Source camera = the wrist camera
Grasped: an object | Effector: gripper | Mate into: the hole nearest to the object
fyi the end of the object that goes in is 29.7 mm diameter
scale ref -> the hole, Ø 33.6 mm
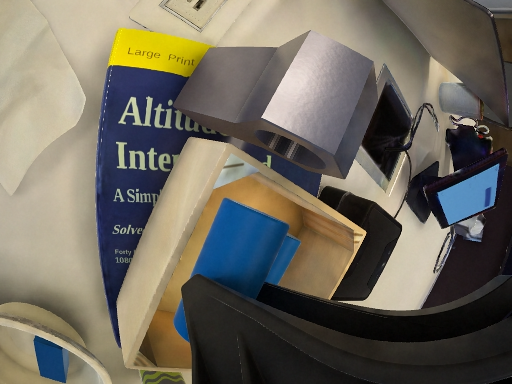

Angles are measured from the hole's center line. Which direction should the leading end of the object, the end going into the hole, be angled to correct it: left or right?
right

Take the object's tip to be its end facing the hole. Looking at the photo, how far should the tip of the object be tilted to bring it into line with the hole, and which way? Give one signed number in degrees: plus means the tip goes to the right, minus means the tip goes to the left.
4°

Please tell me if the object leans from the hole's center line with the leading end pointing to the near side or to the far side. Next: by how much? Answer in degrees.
Far side, 2 degrees

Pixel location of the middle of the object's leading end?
[257, 210]

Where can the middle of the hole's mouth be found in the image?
[289, 150]

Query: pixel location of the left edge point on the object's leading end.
[223, 196]

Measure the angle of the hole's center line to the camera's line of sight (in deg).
77 degrees

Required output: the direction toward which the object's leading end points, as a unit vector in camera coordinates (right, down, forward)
[0.39, -0.92, 0.04]

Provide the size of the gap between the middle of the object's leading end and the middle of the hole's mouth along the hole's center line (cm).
2.83 cm

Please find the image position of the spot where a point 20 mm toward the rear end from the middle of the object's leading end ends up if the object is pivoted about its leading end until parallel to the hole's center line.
[235, 253]

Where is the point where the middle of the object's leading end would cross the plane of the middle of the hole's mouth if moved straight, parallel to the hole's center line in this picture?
[288, 148]
